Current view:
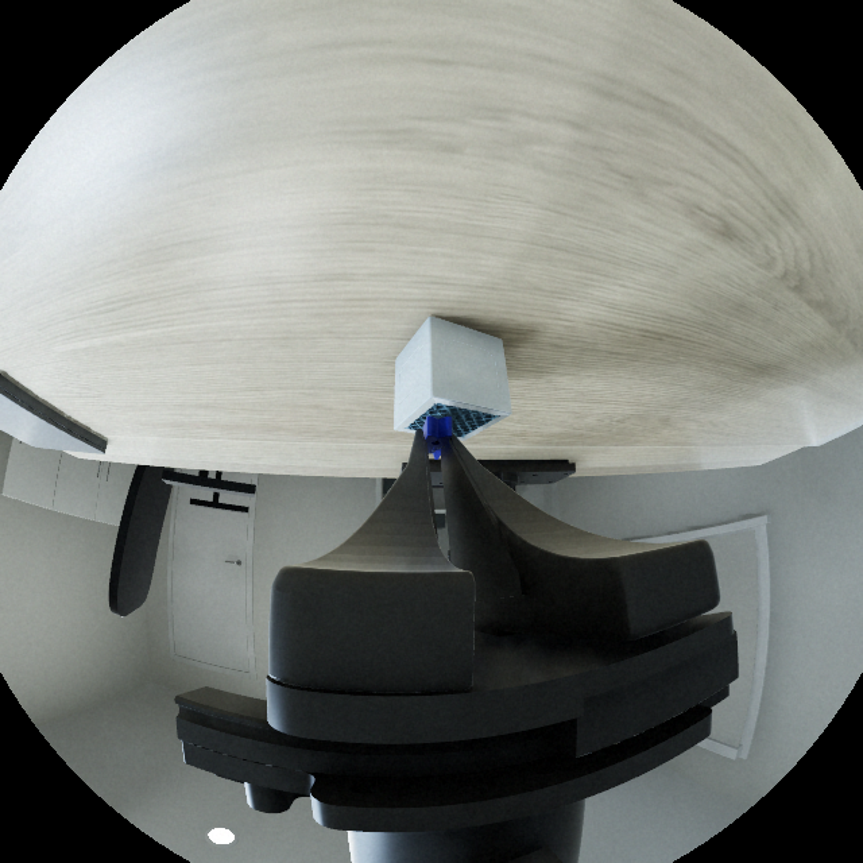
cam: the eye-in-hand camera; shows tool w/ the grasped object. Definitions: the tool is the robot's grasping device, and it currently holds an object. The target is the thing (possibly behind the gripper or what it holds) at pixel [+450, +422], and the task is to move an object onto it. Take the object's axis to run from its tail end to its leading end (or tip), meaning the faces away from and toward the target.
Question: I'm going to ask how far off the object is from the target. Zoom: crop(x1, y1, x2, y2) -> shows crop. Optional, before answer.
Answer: crop(280, 250, 590, 560)
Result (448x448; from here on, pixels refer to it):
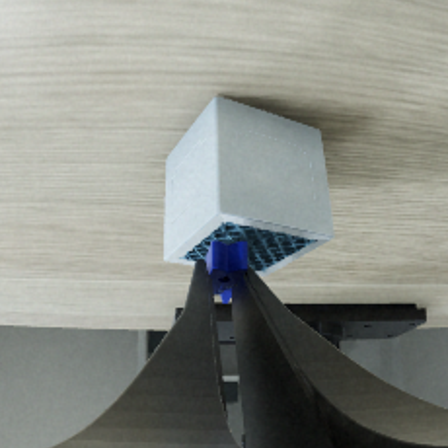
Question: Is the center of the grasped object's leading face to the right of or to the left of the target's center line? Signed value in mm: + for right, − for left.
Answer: -8.2
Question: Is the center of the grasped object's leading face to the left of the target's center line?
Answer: Yes
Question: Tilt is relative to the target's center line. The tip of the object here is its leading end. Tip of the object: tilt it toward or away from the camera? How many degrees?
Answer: Away, 4°
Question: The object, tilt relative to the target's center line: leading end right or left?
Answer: Right
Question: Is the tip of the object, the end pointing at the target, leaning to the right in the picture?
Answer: Yes
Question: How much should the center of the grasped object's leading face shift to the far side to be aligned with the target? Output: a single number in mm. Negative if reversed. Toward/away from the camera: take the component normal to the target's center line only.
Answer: +0.8
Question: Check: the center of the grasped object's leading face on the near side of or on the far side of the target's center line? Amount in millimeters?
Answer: 0.8 mm to the near side
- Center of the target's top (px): [246, 249]
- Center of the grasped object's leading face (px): [219, 262]
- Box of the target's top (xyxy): [161, 211, 337, 276]
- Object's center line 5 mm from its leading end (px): [219, 279]
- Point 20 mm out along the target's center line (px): [248, 313]
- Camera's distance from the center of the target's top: 14.9 cm
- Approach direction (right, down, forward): [-0.02, -0.94, 0.35]
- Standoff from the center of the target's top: 4.3 mm
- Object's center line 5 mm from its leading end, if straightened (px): [219, 278]
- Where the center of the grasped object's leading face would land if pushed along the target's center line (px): [218, 249]
